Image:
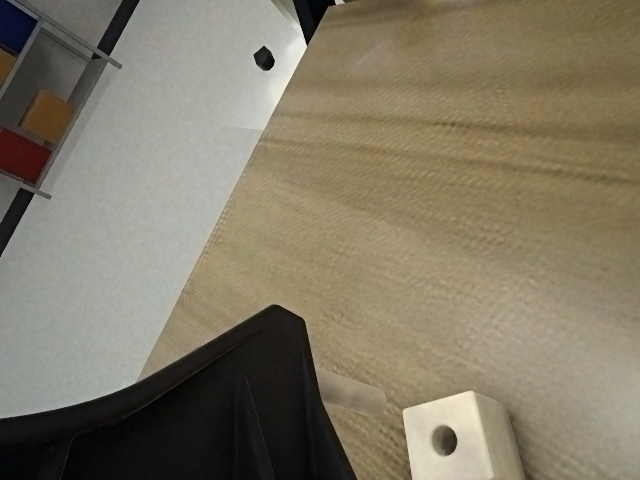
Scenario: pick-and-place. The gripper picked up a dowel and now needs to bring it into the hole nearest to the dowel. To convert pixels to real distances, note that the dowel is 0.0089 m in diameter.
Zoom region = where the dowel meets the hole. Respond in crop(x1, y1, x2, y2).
crop(300, 270, 510, 480)
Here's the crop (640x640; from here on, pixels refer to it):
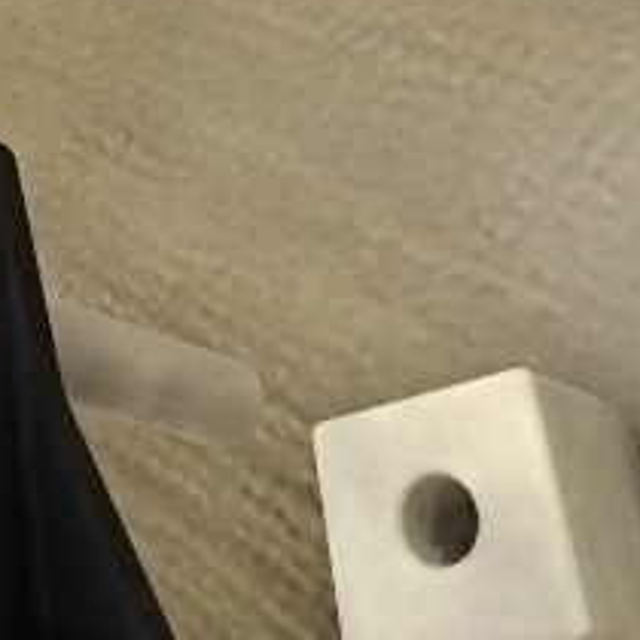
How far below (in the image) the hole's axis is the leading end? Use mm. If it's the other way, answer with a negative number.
-5.9
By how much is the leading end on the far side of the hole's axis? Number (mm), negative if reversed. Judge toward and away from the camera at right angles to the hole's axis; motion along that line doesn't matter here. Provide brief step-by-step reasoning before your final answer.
Leading end at (231, 404), hole at (435, 519)
Gap along the axis ≈ 33.2 mm
Pushed straight in, it lands at (394, 453)
Its miss has a component of 52.2 px further from the camera
Scale that way ≈ 7.75 px/mm
Offset = 52.2 / 7.75 = 6.7 mm
=> 6.7
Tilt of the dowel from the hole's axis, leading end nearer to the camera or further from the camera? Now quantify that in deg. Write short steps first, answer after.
Leading end at (231, 404)
20 mm back along its center line: (101, 363)
If it were straight, that would be at (110, 368)
The difference has a component of 10.7 px further from the camera
At about 7.81 px/mm, that's 10.7 / 7.81 = 1.4 mm
Its tail end leans asin(1.4 / 20) = 4° that way, so its leading end points nearer to the camera
=> 4° nearer
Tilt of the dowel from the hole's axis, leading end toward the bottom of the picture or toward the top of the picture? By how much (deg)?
1° down
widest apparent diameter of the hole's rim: 96 px
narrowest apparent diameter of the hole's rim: 80 px
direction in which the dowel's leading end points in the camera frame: [0.70, 0.39, 0.60]
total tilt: 4°
